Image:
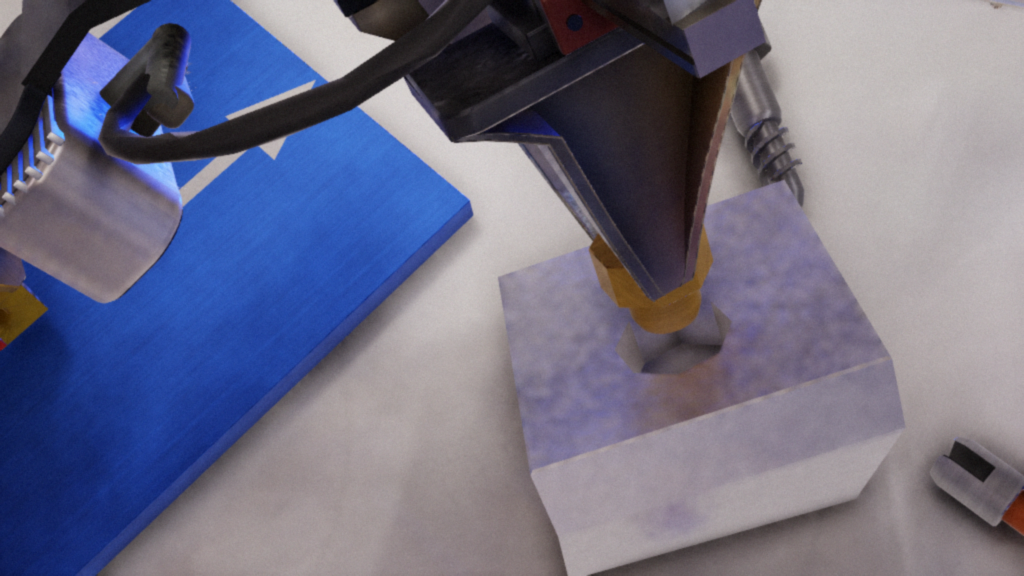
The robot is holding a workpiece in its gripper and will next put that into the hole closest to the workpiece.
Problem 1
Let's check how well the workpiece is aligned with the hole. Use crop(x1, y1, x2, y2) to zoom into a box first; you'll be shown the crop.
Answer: crop(560, 220, 780, 440)
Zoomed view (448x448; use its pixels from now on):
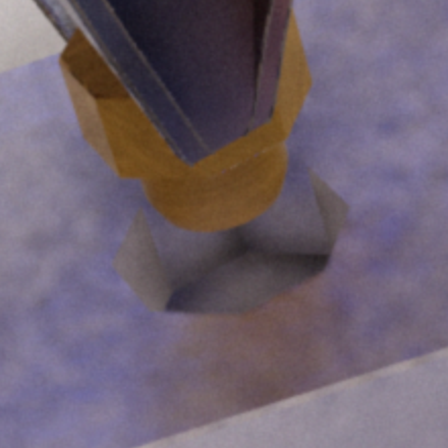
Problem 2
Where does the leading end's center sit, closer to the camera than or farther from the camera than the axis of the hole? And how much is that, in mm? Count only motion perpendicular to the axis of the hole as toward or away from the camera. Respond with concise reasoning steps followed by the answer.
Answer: Leading end at (221, 192), hole at (229, 235)
Gap along the axis ≈ 0.4 mm
Pushed straight in, it lands at (222, 195)
Its miss has a component of 40.3 px farther from the camera
Scale that way ≈ 5.66 px/mm
Offset = 40.3 / 5.66 = 7.1 mm
=> farther, 7.1 mm
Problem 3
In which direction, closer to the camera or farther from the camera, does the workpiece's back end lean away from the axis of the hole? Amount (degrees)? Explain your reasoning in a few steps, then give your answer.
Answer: Leading end at (221, 192)
10 mm back along its center line: (199, 120)
If it were straight, that would be at (198, 121)
The difference has a component of 0.6 px farther from the camera
At about 5.41 px/mm, that's 0.6 / 5.41 = 0.1 mm
Its back end leans asin(0.1 / 10) = 1° that way, so its leading end points closer to the camera
=> farther, 1°
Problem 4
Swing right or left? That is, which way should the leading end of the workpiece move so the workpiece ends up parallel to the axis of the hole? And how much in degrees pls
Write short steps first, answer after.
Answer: Leading end at (221, 192)
10 mm back along its center line: (199, 120)
If it were straight, that would be at (198, 121)
The difference has a component of 1.8 px right
At about 9.46 px/mm, that's 1.8 / 9.46 = 0.2 mm
Its back end leans asin(0.2 / 10) = 1° that way, so its leading end points left
=> right, 1°
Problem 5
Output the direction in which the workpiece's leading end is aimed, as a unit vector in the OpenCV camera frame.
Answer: [0.30, 0.79, 0.54]
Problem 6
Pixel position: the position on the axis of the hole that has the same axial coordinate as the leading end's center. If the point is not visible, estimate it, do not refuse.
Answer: (228, 233)
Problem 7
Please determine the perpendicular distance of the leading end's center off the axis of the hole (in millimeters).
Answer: 7.1 mm
